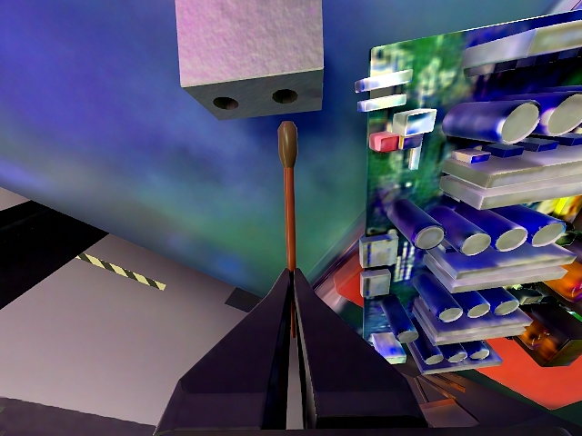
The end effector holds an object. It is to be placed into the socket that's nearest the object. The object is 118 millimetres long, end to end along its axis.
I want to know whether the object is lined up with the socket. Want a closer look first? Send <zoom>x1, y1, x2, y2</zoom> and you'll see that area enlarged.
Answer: <zoom>230, 80, 370, 220</zoom>
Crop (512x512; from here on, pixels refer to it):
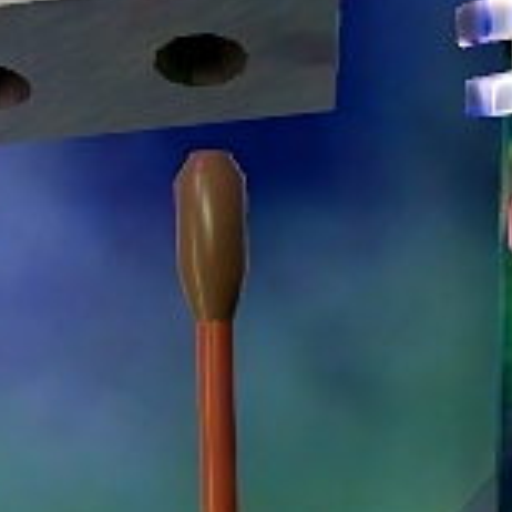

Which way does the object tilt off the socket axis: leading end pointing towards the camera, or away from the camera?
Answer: towards
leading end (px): (209, 154)

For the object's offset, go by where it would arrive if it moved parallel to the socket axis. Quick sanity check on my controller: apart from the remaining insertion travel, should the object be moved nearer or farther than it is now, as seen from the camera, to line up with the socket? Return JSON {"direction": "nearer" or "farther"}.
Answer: {"direction": "farther"}

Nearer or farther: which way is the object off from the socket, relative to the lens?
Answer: Nearer
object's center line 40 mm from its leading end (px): (219, 471)

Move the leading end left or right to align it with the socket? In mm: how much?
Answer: left, 0.6 mm

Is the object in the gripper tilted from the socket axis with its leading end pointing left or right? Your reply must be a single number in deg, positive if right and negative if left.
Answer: 1
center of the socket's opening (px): (201, 62)
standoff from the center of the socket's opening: 12.4 mm
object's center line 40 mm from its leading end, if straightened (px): (222, 477)
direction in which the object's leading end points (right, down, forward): [-0.03, -0.97, -0.25]
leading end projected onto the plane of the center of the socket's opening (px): (205, 51)
